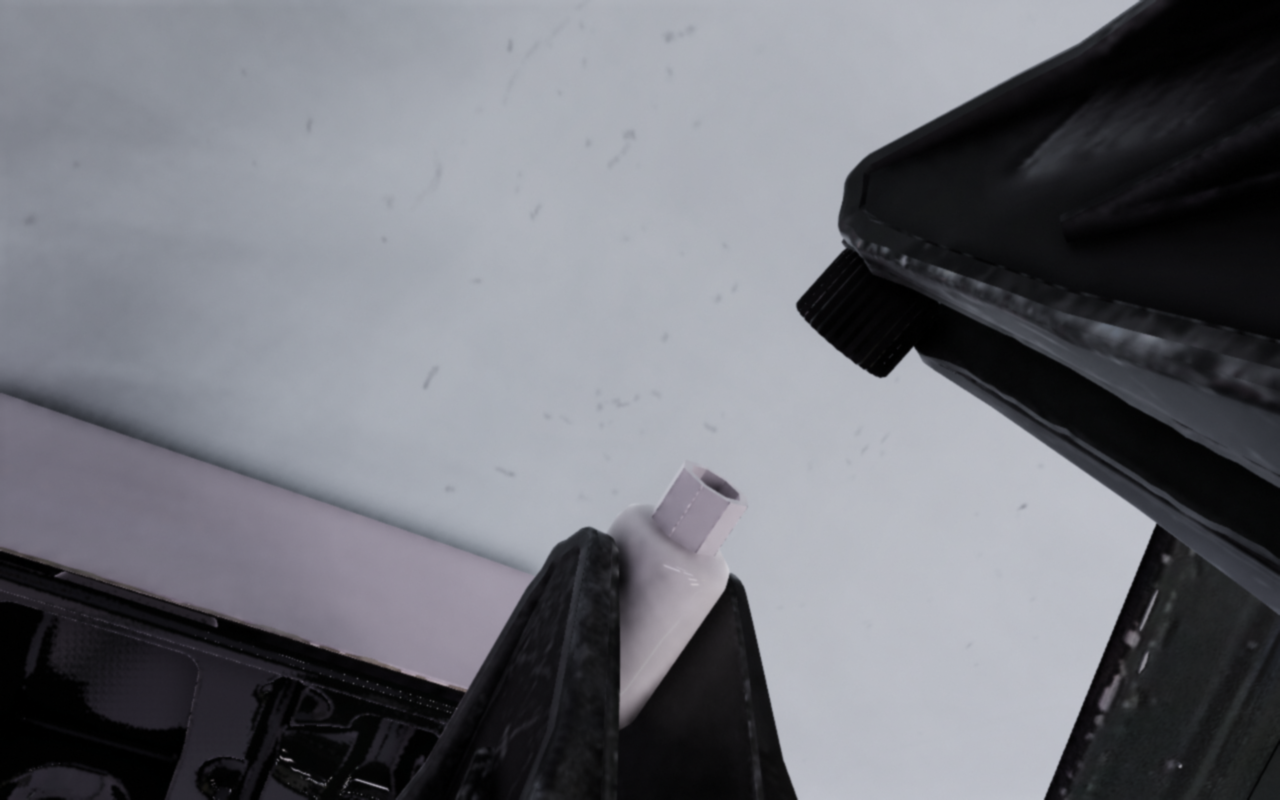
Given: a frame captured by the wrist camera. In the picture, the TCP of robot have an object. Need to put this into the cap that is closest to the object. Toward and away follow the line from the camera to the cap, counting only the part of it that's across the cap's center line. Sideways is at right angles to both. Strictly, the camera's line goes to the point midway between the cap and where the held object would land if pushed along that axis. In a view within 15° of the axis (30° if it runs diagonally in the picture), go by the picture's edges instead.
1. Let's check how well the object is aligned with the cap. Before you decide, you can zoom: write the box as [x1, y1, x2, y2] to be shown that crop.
[460, 220, 980, 740]
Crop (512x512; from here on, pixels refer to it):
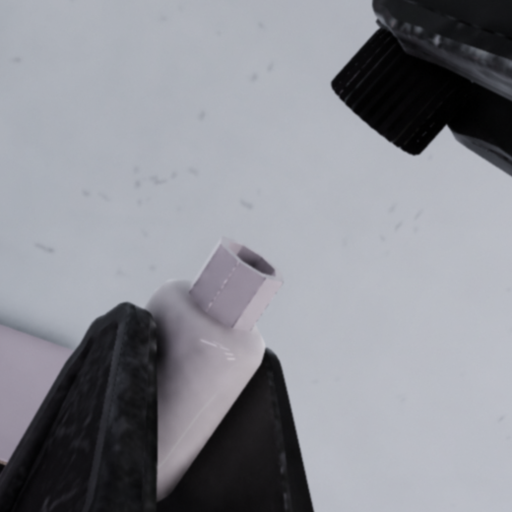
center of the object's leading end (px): [252, 258]
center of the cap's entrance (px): [372, 119]
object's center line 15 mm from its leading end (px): [201, 335]
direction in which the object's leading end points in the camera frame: [0.51, -0.83, -0.21]
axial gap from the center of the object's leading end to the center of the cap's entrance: 27.7 mm
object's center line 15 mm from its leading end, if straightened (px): [193, 323]
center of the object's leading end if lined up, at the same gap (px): [250, 256]
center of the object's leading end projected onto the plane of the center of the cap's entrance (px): [375, 121]
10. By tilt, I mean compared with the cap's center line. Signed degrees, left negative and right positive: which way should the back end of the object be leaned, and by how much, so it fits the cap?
-8°
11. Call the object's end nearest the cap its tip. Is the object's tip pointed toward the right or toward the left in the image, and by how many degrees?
Toward the left, 8°
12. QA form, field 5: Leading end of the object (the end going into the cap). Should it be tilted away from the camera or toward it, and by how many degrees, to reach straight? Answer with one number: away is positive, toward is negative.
-7°
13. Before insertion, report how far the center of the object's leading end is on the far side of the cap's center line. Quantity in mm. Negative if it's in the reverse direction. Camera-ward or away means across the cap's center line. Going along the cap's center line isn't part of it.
-0.3
